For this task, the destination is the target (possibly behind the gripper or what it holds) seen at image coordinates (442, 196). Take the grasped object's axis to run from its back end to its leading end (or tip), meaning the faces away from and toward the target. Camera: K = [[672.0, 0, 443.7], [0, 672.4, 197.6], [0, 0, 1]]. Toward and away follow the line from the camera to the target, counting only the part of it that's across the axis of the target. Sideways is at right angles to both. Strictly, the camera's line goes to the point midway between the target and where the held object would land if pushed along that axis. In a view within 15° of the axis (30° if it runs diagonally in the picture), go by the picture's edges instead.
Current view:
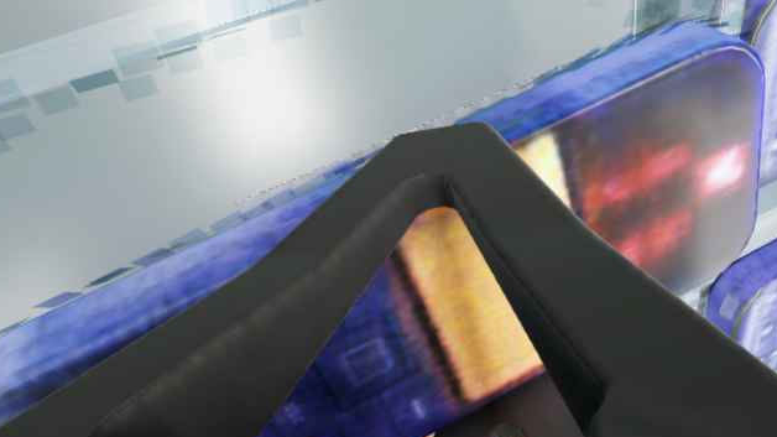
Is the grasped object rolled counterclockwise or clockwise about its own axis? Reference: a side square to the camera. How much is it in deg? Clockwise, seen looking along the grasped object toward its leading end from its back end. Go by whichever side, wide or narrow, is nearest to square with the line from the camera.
13.2 degrees clockwise
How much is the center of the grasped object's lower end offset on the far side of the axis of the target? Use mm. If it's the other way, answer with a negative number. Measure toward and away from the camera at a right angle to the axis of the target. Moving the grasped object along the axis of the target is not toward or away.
-5.7
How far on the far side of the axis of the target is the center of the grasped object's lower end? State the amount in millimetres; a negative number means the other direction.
-5.7
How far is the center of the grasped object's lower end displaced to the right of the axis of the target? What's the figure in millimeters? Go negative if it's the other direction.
-4.5
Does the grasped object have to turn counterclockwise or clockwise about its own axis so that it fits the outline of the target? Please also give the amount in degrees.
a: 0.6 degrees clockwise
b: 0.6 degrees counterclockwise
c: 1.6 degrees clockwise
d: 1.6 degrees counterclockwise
c
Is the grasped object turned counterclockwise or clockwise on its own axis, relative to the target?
Counterclockwise
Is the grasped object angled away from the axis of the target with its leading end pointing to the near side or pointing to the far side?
Far side
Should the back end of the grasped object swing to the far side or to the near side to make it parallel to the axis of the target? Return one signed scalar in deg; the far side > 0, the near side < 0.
+4.1
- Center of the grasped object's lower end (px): [447, 244]
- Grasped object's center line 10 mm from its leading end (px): [471, 278]
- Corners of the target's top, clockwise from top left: [232, 203], [594, 51], [599, 190], [301, 329]
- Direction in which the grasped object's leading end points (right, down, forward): [-0.40, -0.50, 0.77]
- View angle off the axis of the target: 43.5 degrees
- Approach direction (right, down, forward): [-0.40, -0.56, 0.72]
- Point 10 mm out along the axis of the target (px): [462, 225]
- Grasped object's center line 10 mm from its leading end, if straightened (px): [471, 281]
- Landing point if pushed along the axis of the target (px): [411, 191]
